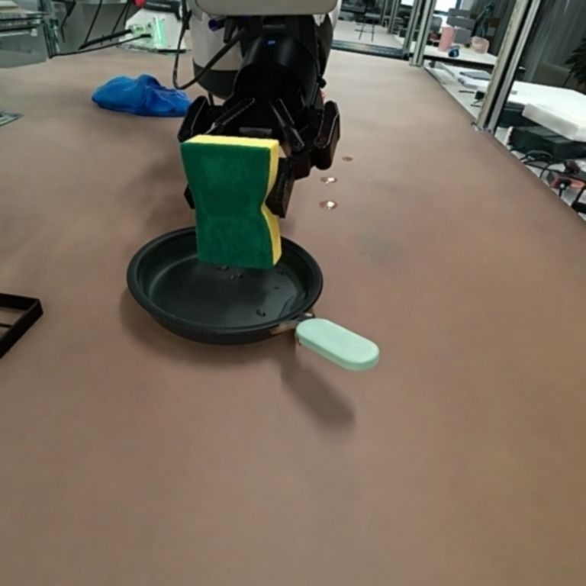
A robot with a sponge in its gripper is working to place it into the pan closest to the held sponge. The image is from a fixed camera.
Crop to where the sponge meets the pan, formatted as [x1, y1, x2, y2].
[110, 100, 410, 400]
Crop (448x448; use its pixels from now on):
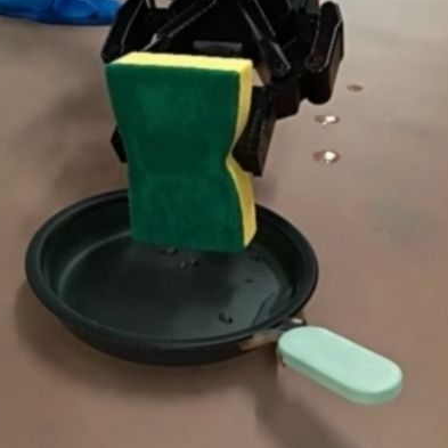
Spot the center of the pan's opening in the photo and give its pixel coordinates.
[178, 251]
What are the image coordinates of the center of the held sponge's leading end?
[187, 238]
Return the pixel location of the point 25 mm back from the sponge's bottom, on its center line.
[184, 200]
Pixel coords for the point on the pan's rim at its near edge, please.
[174, 339]
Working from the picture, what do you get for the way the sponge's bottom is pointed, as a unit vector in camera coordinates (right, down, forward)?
[0.00, 0.83, 0.56]
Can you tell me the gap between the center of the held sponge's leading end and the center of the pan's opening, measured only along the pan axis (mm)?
3.4 mm
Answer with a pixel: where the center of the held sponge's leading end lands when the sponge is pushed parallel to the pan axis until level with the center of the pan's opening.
[187, 243]
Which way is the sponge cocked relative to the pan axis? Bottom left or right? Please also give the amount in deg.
Right, 6 degrees
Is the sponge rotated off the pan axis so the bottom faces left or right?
Right
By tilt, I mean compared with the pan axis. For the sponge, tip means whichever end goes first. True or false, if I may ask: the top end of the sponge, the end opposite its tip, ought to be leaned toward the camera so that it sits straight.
True
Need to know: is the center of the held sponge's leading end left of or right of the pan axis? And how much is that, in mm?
Right, 5.3 mm
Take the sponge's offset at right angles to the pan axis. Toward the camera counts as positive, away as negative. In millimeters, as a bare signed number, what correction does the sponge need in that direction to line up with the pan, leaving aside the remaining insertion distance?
9.5
